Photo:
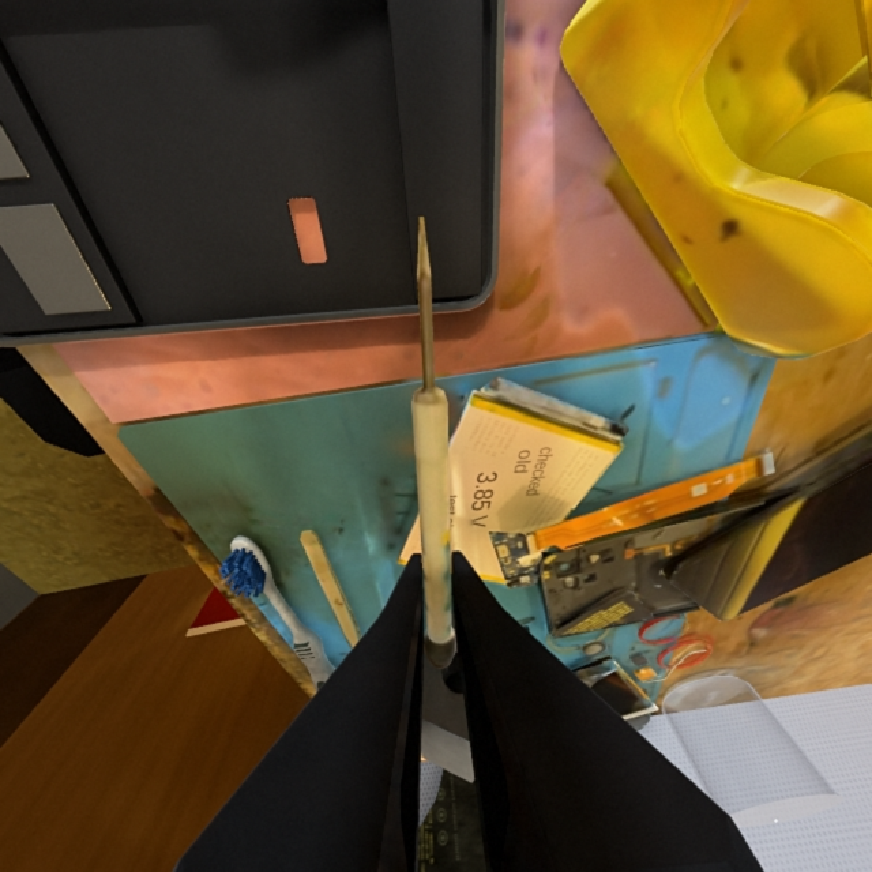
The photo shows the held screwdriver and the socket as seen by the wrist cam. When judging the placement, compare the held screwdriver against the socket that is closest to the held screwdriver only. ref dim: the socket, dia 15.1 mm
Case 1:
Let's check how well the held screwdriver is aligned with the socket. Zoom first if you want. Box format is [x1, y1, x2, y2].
[320, 570, 540, 790]
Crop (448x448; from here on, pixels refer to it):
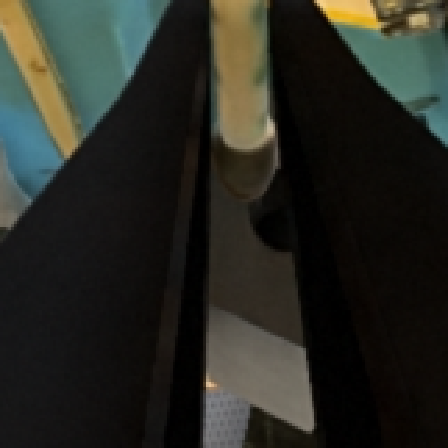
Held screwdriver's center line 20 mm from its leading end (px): [242, 100]
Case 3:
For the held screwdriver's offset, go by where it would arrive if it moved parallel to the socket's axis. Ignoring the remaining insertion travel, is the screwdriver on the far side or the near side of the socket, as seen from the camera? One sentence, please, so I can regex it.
It is on the near side.
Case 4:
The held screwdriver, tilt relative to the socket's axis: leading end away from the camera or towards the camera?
Towards
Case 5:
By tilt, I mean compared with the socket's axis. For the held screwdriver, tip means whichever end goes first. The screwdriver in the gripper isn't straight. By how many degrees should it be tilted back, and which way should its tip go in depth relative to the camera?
4°, tip away from the camera
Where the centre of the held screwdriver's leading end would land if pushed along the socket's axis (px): [250, 246]
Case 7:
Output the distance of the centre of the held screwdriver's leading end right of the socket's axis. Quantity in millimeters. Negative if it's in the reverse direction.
-7
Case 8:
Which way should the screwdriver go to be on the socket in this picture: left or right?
right
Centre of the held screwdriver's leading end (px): [245, 173]
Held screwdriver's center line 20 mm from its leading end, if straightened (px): [242, 109]
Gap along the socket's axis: 28 mm
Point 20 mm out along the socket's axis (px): [284, 157]
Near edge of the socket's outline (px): [286, 252]
